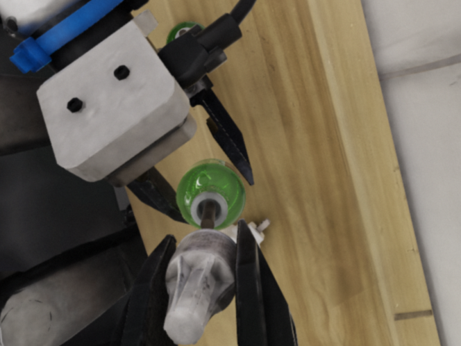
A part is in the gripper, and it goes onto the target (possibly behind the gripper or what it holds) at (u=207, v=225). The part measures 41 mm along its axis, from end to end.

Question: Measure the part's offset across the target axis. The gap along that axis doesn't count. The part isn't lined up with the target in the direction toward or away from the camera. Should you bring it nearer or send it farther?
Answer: Nearer
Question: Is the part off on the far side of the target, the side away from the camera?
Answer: Yes
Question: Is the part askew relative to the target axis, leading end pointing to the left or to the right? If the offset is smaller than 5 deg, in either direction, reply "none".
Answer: right
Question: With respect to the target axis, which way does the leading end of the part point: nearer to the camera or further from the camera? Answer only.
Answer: nearer
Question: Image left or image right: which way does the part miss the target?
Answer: Image right
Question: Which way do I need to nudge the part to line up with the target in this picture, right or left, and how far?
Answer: Left, 2.0 mm
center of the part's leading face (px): (208, 260)
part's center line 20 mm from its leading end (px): (198, 288)
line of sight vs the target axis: 20 deg
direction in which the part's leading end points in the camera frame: [0.13, -0.16, 0.98]
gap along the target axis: 29.2 mm
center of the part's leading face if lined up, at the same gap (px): (204, 250)
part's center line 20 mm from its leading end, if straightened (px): (206, 287)
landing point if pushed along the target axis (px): (210, 234)
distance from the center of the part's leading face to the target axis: 4.7 mm
